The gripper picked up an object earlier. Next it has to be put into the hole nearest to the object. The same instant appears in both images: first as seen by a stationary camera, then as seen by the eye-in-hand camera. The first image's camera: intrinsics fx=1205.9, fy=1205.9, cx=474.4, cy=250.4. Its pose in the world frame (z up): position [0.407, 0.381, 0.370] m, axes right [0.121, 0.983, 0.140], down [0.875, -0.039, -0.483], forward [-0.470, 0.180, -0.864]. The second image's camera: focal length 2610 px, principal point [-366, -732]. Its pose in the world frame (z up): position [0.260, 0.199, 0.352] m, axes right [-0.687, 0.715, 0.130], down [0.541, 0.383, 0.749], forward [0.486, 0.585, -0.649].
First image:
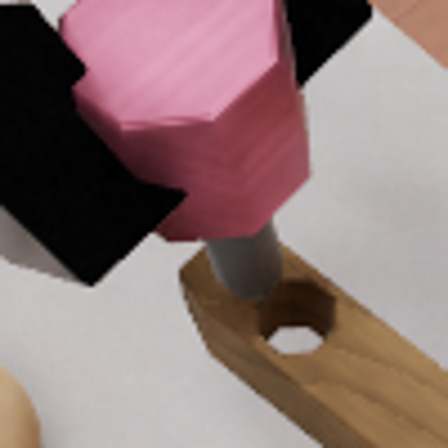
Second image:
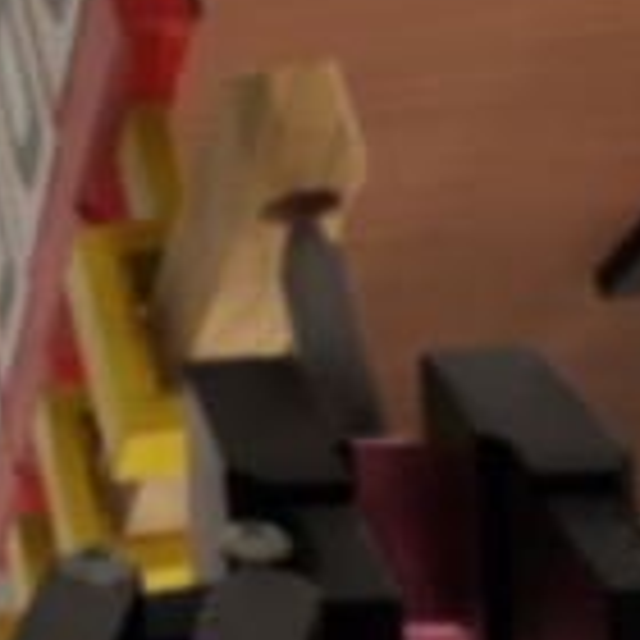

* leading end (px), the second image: [301, 221]
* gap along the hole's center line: 2 mm
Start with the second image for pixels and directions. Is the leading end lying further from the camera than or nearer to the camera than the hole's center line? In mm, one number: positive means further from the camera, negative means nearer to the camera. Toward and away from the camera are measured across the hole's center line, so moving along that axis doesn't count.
-3
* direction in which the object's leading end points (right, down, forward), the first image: [0.01, 0.48, 0.88]
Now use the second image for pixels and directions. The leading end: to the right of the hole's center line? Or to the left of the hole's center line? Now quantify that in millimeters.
0 mm
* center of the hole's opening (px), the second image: [298, 207]
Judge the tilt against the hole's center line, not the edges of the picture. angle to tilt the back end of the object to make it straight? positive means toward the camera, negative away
-8°
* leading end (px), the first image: [259, 289]
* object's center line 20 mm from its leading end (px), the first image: [209, 151]
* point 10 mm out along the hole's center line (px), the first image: [297, 257]
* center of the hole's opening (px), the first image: [295, 316]
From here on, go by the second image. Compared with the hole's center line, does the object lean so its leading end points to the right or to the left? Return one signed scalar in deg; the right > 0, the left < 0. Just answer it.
4
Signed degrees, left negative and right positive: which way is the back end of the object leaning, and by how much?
-4°
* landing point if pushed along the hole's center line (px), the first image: [259, 302]
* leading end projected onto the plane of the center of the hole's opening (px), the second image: [293, 193]
